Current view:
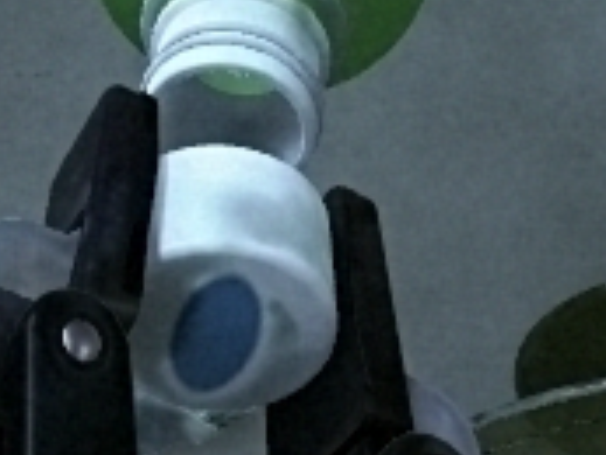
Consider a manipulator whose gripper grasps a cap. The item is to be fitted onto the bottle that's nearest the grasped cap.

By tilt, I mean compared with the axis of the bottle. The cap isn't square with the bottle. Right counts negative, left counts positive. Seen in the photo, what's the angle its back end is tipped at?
-6°
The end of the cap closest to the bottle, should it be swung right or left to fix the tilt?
It should be swung right.
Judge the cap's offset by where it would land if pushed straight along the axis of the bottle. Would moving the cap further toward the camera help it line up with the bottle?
Yes
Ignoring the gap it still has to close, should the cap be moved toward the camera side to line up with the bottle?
Yes
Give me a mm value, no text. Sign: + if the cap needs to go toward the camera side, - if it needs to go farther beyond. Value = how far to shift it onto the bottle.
2.4
